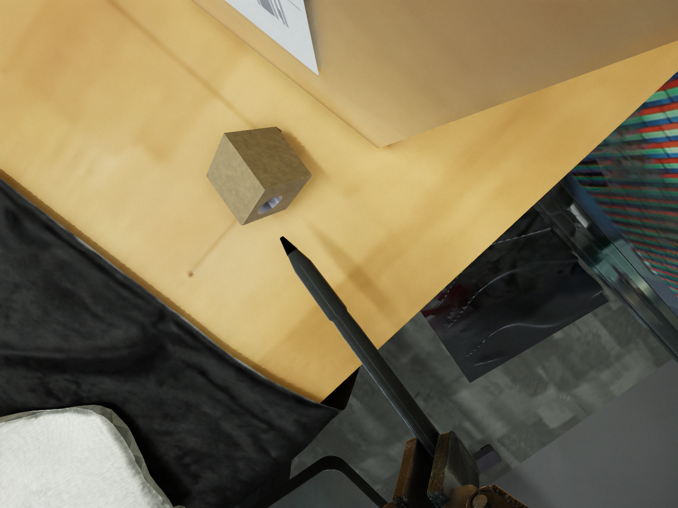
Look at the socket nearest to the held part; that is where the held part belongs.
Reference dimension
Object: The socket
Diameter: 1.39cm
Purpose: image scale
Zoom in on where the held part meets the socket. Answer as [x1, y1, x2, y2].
[200, 170, 350, 320]
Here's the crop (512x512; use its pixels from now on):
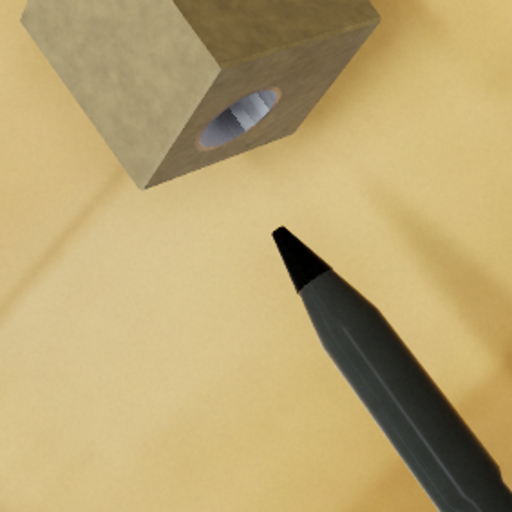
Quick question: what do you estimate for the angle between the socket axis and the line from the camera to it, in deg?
72 degrees
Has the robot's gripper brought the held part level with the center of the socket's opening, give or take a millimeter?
no
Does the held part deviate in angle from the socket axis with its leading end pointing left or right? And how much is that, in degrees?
left, 1 degree
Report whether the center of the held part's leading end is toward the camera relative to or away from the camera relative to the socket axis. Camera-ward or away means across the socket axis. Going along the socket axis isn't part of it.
toward
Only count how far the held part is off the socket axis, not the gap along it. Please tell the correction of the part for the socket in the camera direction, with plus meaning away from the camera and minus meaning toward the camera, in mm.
+3 mm
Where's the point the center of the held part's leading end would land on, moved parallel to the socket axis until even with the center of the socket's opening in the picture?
(207, 132)
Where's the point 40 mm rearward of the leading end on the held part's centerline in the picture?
(438, 446)
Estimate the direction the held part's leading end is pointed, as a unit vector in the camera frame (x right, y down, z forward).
[-0.60, -0.80, 0.07]
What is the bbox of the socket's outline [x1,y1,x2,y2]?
[199, 90, 276, 147]
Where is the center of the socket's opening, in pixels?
(238, 119)
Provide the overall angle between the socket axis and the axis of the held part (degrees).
1 degree
